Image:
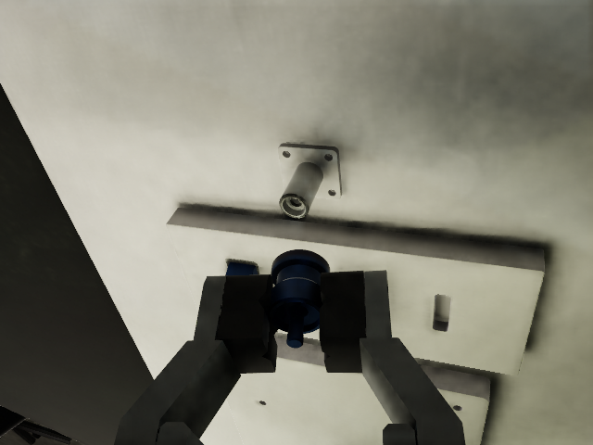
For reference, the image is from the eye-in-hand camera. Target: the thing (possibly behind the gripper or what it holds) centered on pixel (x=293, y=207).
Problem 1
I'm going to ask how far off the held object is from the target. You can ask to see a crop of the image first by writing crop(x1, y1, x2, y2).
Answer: crop(170, 110, 430, 370)
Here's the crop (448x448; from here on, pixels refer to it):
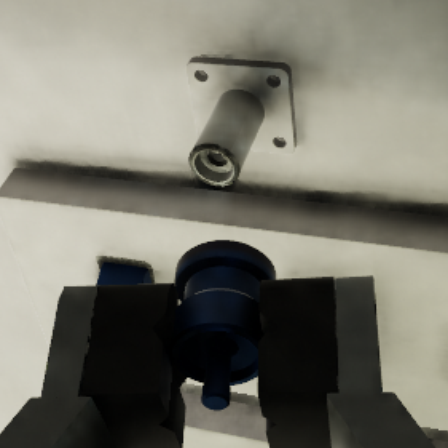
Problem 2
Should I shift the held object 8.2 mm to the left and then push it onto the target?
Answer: Not yet. Tilt the held object's rear end 13° to the left and 4° away from the viewer, pivoting on its leading end. Then make that move, and slide it straight on.
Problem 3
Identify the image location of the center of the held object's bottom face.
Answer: (226, 273)
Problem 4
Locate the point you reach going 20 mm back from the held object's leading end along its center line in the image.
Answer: (216, 391)
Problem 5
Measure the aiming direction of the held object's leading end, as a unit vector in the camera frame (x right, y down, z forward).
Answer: [0.07, -0.67, 0.74]
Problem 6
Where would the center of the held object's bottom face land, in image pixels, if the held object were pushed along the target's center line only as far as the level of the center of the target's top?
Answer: (261, 188)
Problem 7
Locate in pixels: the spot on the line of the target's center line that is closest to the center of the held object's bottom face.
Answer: (173, 249)
